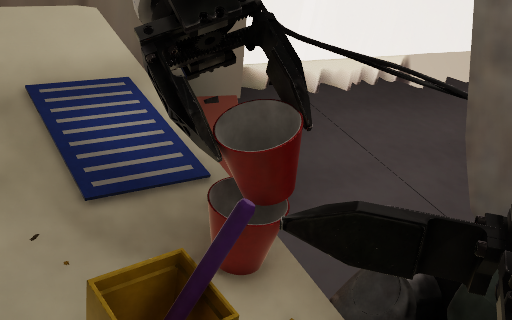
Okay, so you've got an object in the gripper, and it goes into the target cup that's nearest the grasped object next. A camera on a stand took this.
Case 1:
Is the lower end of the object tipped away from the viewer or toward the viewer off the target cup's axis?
away
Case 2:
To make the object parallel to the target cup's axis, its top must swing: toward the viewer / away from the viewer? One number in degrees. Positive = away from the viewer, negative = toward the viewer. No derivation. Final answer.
9
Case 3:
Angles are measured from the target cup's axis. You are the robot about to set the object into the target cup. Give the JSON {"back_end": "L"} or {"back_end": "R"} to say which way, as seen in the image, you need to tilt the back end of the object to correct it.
{"back_end": "R"}
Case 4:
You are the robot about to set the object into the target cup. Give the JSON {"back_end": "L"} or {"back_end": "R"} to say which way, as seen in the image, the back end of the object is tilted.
{"back_end": "L"}
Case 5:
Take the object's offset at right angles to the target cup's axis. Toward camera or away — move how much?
4 mm toward the camera.
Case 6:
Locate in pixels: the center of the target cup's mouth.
(248, 199)
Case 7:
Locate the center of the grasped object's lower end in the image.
(267, 186)
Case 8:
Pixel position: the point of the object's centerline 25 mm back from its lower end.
(263, 157)
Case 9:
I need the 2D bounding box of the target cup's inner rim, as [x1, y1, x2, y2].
[210, 177, 286, 224]
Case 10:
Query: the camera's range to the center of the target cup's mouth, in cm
37.0 cm
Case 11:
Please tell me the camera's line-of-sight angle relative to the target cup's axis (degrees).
54
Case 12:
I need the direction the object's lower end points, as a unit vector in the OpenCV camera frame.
[0.13, 0.77, 0.63]
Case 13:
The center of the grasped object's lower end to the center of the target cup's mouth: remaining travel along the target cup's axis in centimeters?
1.0 cm
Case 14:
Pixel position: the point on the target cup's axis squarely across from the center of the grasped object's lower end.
(251, 187)
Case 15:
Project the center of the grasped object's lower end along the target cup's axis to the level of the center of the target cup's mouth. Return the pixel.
(265, 198)
